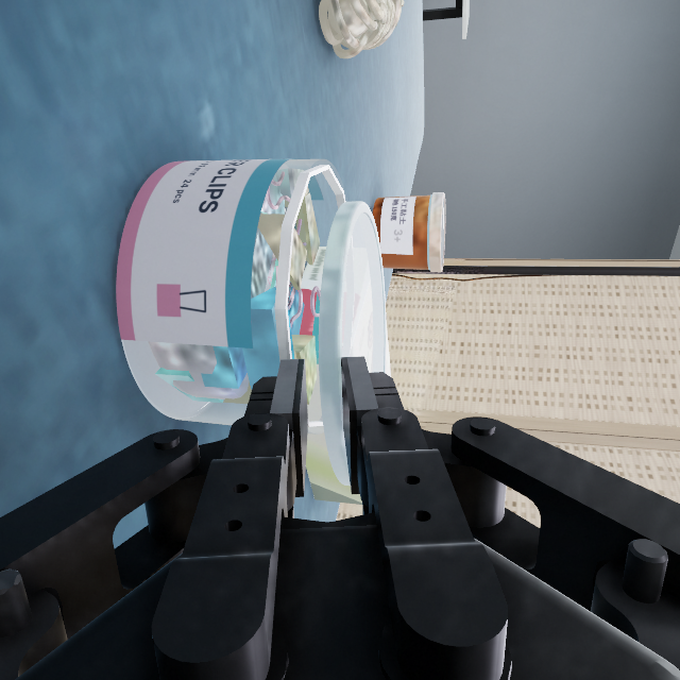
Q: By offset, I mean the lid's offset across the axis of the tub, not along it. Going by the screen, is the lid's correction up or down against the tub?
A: The correction is up on the screen.

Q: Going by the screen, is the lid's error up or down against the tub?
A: The error is down on the screen.

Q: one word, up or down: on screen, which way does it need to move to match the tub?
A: up

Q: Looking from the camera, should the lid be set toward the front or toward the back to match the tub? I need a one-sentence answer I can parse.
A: It should be set toward the front.

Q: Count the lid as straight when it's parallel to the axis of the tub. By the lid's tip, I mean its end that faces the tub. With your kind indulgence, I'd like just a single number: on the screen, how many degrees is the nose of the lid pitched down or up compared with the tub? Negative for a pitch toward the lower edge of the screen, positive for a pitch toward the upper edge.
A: -2°
